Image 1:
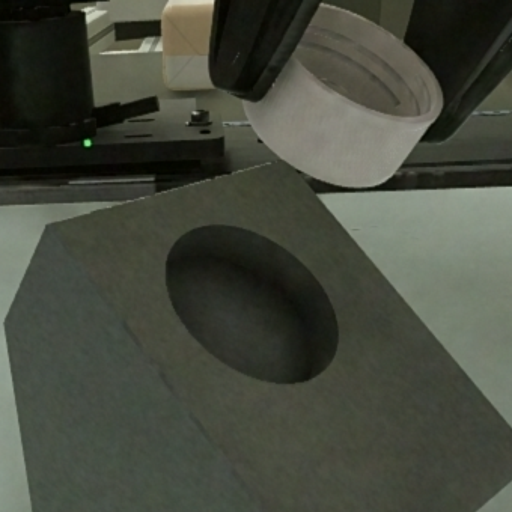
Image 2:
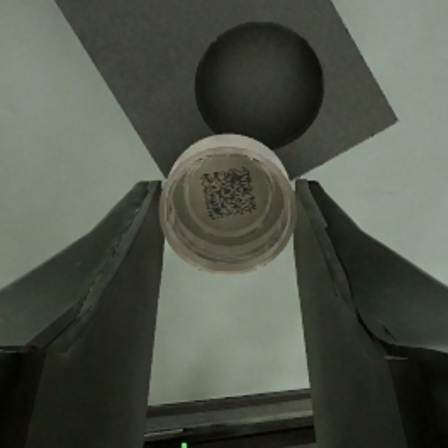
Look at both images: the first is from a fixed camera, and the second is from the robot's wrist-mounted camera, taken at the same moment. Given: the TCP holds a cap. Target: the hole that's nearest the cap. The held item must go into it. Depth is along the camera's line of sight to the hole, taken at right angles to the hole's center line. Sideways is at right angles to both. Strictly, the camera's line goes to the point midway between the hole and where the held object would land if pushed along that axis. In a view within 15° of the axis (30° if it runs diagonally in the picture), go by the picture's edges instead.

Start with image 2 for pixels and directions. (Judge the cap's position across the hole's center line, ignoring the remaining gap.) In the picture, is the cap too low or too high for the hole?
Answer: It's too low in the picture.

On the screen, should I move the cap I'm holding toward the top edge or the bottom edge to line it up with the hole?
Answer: top

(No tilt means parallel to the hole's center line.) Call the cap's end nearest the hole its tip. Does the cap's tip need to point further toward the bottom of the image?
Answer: Yes

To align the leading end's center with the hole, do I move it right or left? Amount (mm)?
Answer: Right, 6.4 mm

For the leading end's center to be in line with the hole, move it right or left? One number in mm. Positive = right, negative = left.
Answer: 6.4

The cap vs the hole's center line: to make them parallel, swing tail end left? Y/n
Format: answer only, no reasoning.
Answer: Yes

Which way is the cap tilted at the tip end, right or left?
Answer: Left
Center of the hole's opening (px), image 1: (254, 300)
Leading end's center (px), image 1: (317, 132)
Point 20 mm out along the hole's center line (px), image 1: (318, 220)
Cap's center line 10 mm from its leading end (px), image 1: (347, 81)
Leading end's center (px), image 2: (228, 191)
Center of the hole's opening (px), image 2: (258, 87)
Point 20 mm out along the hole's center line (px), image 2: (256, 97)
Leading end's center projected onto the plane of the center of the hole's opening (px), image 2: (233, 172)
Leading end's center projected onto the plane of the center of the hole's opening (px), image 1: (262, 210)

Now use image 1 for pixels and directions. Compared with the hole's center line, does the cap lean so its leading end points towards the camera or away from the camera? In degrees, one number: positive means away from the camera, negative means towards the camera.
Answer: -1.3
